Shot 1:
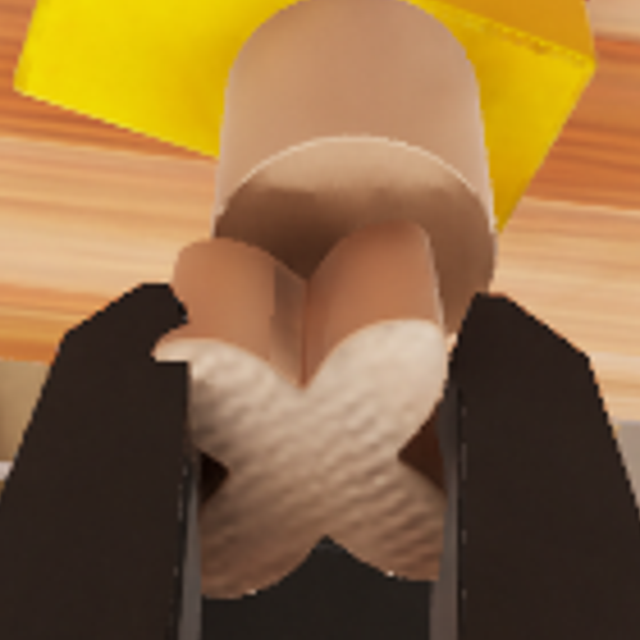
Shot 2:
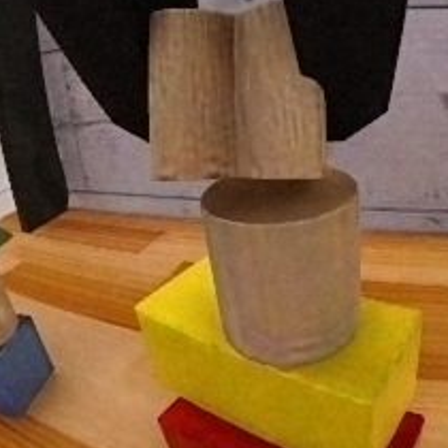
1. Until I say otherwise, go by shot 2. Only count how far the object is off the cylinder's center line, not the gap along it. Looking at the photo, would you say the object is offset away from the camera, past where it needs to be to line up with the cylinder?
No
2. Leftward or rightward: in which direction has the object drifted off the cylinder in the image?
Leftward
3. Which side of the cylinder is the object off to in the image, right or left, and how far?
Left, 5.2 mm
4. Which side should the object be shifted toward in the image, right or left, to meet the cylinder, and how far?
Right, 5.2 mm
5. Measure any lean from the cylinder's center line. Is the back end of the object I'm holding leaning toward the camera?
No.
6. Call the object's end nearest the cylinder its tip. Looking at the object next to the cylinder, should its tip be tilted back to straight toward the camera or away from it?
Its tip should be tilted back away from the camera.
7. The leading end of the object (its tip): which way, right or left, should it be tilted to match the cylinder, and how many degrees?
Right, 5°
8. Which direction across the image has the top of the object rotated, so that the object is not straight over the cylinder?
Right
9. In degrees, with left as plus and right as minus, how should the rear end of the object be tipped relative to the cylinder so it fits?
+5°
